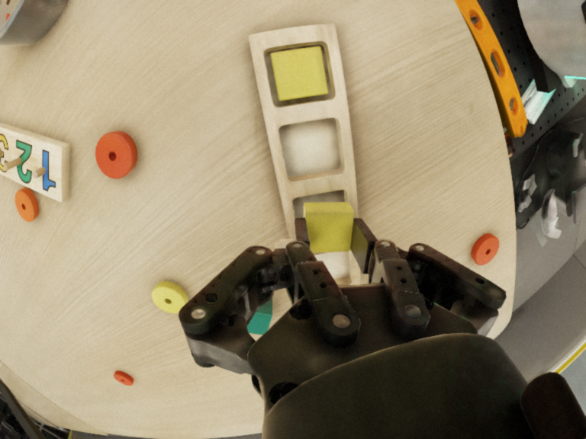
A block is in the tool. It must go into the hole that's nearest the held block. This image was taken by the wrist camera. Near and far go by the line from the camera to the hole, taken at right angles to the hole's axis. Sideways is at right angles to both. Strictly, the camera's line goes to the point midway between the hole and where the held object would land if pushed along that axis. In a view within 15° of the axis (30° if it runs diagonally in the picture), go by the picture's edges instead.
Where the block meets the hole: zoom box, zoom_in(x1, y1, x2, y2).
zoom_in(270, 160, 400, 290)
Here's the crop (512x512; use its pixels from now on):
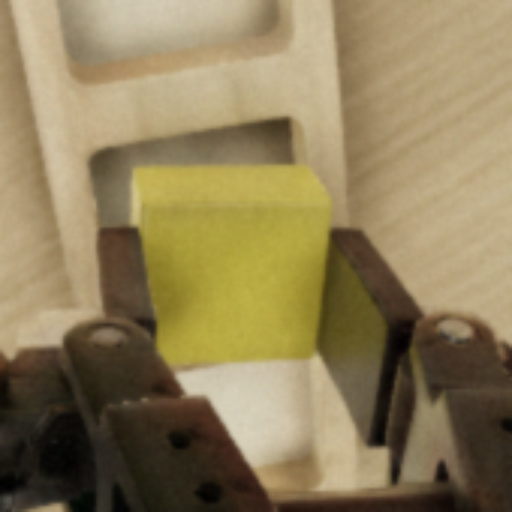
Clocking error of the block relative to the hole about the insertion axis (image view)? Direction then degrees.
CW 10 deg
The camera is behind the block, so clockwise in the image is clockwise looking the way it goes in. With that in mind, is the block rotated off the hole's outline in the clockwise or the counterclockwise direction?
It's rotated off in the clockwise direction.
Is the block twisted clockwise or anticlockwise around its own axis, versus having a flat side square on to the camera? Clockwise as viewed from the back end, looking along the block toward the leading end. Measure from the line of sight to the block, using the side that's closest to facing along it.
clockwise
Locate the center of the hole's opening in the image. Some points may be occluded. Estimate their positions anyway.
[207, 229]
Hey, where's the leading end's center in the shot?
[217, 244]
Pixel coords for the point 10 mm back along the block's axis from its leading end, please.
[227, 268]
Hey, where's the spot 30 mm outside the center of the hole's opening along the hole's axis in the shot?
[236, 314]
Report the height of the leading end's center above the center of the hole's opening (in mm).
4.9
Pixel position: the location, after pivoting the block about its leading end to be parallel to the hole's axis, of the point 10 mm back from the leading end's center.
[227, 271]
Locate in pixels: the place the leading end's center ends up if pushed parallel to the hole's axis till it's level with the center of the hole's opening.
[213, 232]
